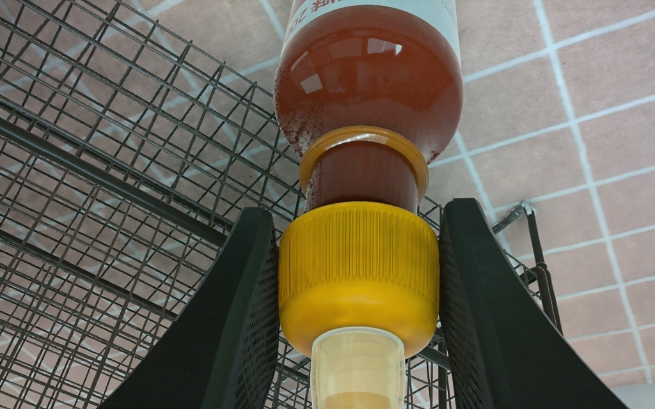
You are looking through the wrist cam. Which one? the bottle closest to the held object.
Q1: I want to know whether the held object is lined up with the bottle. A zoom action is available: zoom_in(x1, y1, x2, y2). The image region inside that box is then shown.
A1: zoom_in(180, 39, 550, 409)
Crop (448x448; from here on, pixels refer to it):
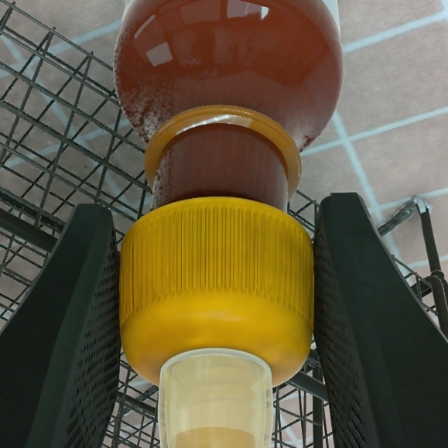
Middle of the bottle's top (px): [215, 239]
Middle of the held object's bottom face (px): [216, 253]
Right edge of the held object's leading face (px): [312, 255]
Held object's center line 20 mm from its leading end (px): [217, 361]
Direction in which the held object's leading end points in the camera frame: [0.02, -0.80, 0.60]
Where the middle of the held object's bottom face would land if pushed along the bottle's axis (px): [218, 231]
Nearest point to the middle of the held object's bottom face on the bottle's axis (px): [214, 260]

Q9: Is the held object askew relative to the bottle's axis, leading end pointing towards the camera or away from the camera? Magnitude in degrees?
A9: 8.6° towards

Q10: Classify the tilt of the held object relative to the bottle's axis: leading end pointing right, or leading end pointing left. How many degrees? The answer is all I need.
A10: 3.9° left

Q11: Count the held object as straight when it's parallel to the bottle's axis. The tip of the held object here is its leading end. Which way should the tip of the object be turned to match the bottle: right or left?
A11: Right

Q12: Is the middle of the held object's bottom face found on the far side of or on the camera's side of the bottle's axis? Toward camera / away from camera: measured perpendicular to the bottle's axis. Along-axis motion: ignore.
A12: Camera's side

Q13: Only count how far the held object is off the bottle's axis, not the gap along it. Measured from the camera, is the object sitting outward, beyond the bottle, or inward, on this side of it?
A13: Inward
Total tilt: 9.5°
